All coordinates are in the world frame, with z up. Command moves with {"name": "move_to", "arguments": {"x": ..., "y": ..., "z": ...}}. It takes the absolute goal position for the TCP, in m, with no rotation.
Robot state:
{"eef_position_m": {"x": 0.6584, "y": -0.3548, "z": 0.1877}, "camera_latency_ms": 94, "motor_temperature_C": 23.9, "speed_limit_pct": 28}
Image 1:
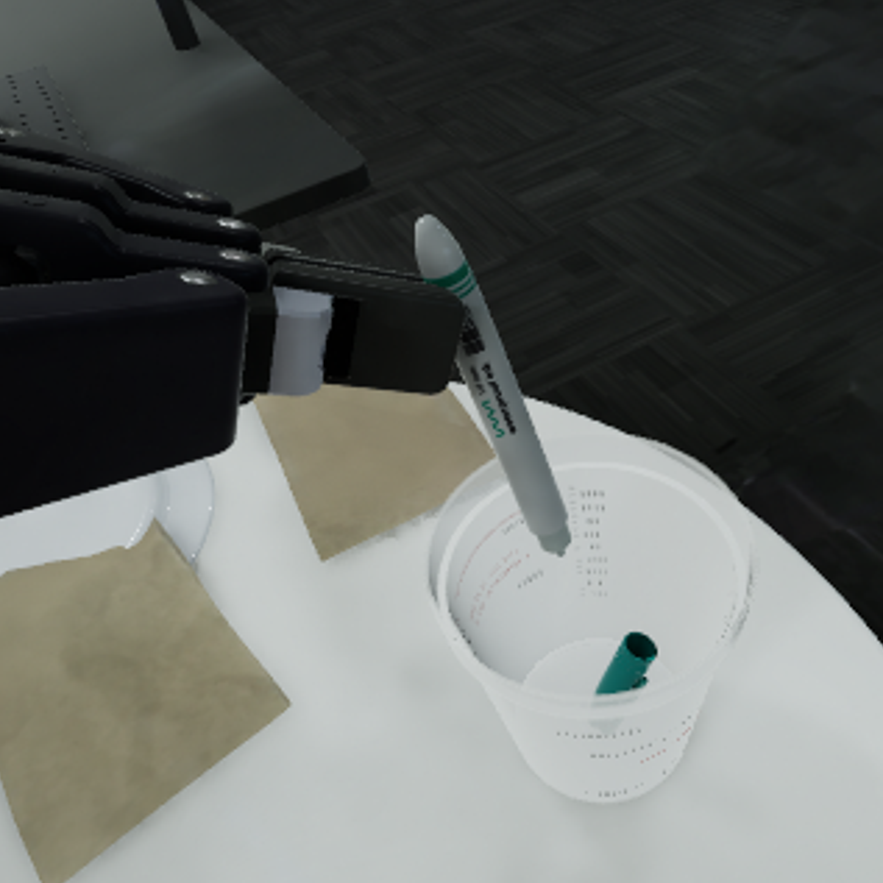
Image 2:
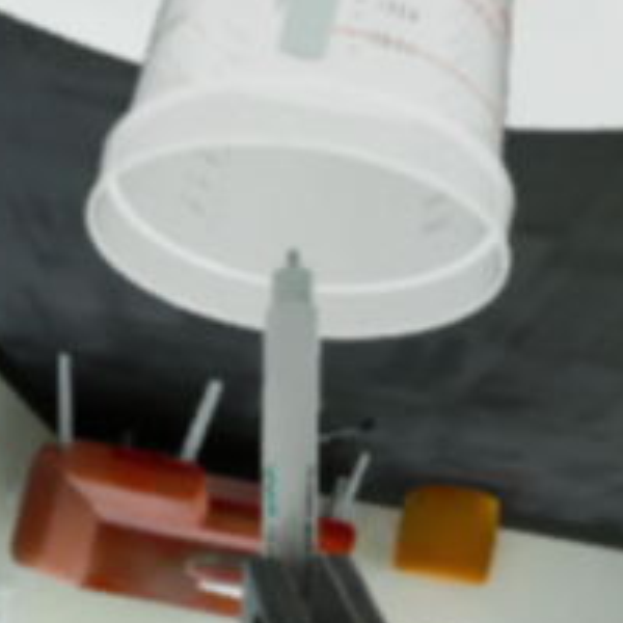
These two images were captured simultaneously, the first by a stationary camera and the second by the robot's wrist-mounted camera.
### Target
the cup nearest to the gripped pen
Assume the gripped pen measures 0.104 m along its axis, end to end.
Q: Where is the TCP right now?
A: {"x": 0.6584, "y": -0.3548, "z": 0.1877}
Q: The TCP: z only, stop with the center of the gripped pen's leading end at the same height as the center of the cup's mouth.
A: {"name": "move_to", "arguments": {"x": 0.6584, "y": -0.3548, "z": 0.1872}}
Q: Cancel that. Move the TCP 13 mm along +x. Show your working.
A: Now at {"x": 0.6584, "y": -0.3548, "z": 0.1877}
Move by {"x": 0.0130, "y": 0.0000, "z": 0.0000}
x: 0.6584 + 0.0130 = 0.6714
y: -0.3548 + 0.0000 = -0.3548
z: 0.1877 + 0.0000 = 0.1877
Answer: {"name": "move_to", "arguments": {"x": 0.6714, "y": -0.3548, "z": 0.1877}}
